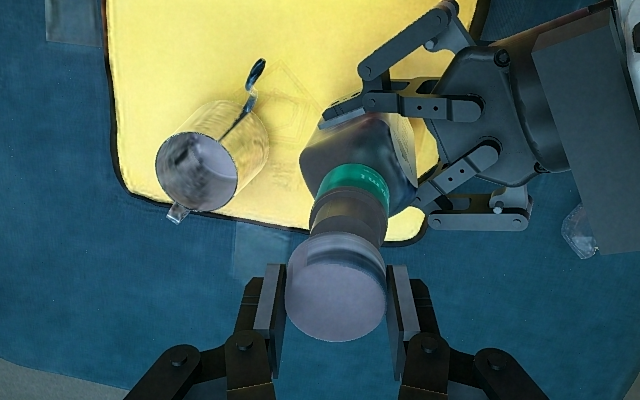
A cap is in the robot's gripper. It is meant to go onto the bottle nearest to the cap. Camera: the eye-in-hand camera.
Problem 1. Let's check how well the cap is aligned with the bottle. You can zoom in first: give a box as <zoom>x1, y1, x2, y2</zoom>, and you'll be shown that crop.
<zoom>240, 170, 420, 350</zoom>
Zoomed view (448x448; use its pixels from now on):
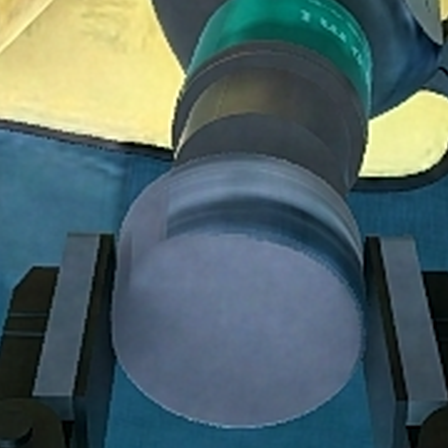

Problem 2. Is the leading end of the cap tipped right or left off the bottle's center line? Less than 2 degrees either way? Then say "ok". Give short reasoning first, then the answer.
Leading end at (239, 253)
20 mm back along its center line: (238, 336)
If it were straight, that would be at (221, 327)
The difference has a component of 18.7 px right
At about 6.78 px/mm, that's 18.7 / 6.78 = 2.8 mm
Its back end leans asin(2.8 / 20) = 8° that way, so its leading end points left
Answer: Left
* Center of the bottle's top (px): (256, 193)
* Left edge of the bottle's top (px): (169, 172)
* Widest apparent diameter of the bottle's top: 178 px
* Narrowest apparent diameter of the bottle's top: 153 px
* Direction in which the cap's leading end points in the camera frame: [0.03, -0.49, 0.87]
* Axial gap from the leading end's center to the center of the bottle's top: 20.5 mm
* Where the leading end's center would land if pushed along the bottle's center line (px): (254, 190)
